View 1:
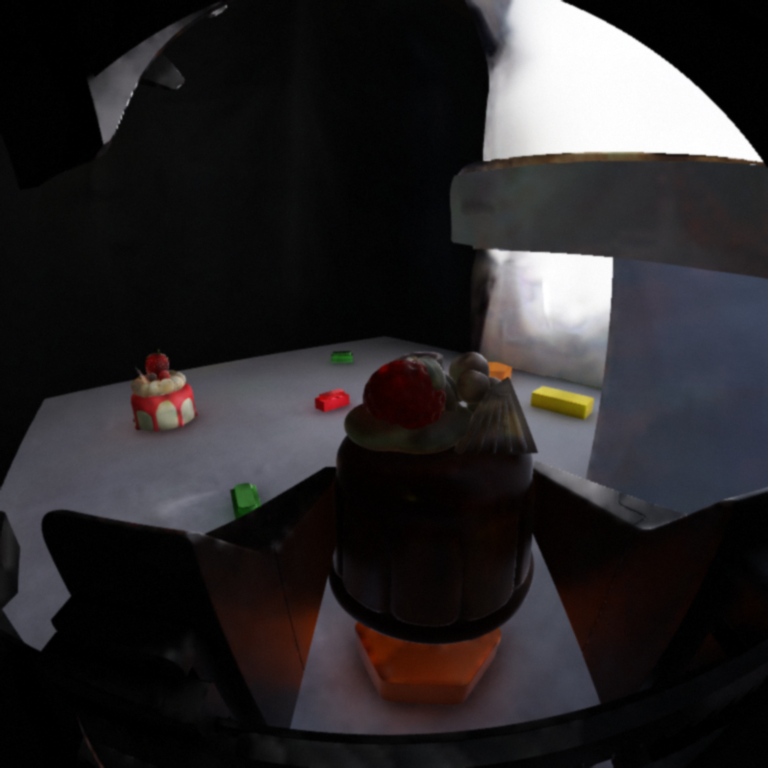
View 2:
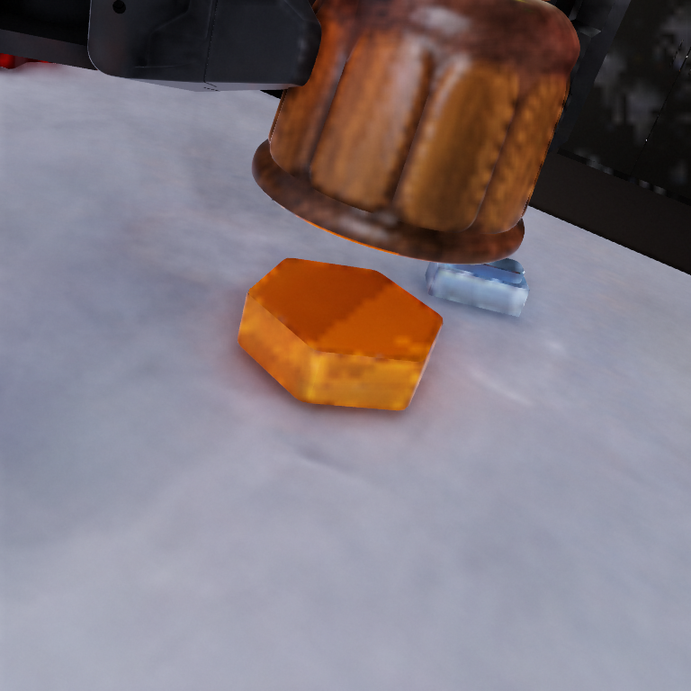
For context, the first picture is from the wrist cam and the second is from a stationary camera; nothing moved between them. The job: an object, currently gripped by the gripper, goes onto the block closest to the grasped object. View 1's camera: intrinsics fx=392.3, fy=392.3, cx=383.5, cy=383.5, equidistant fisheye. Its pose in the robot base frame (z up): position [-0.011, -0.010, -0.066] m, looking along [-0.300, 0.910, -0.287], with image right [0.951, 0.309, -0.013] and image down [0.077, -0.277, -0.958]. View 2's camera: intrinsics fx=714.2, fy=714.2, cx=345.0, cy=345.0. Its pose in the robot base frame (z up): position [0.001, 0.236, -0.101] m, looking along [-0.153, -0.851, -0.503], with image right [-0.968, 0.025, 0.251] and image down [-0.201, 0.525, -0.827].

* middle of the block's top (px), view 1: [428, 630]
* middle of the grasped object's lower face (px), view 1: [432, 566]
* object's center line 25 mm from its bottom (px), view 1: [436, 502]
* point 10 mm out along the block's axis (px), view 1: [430, 613]
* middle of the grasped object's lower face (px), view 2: [387, 202]
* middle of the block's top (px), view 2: [349, 304]
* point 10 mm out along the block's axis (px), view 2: [360, 269]
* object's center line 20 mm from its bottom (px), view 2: [414, 115]
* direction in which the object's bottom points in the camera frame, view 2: [-0.26, 0.82, 0.50]
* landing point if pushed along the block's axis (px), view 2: [354, 311]
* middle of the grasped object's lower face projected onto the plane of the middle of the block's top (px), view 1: [427, 623]
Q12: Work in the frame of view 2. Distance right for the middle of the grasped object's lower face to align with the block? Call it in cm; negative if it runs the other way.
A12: -0.16
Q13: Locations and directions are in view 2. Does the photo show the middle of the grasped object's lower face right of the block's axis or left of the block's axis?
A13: right
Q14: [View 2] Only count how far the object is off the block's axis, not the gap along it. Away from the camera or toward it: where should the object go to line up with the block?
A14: Away from it
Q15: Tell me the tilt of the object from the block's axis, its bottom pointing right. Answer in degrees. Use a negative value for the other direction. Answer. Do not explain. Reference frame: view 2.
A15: -1
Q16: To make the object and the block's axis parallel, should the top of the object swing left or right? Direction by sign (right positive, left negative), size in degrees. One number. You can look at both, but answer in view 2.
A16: -1
